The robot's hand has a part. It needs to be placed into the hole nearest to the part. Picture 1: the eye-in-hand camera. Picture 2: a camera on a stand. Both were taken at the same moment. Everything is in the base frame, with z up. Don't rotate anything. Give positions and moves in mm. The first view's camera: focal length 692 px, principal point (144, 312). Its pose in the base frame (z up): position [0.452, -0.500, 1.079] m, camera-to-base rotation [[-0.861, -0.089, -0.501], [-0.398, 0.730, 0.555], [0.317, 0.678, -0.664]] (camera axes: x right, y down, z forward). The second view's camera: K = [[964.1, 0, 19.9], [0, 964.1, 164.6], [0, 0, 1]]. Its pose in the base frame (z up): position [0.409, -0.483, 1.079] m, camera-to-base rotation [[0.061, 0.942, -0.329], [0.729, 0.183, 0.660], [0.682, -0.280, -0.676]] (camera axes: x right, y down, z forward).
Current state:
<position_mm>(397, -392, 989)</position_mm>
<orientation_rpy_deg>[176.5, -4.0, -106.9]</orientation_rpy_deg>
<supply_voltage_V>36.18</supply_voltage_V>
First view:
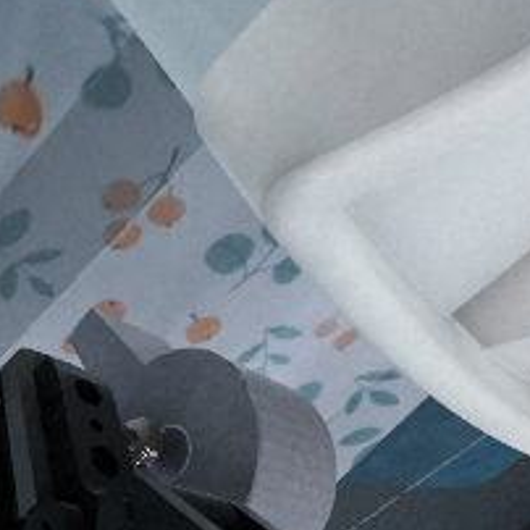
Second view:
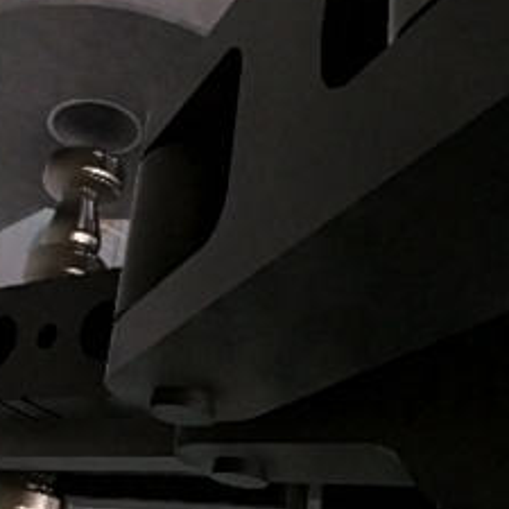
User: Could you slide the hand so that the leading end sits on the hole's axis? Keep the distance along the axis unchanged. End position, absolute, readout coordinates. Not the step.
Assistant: (396, -395, 992)
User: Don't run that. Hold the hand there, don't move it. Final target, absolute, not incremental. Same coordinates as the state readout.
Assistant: (397, -392, 989)
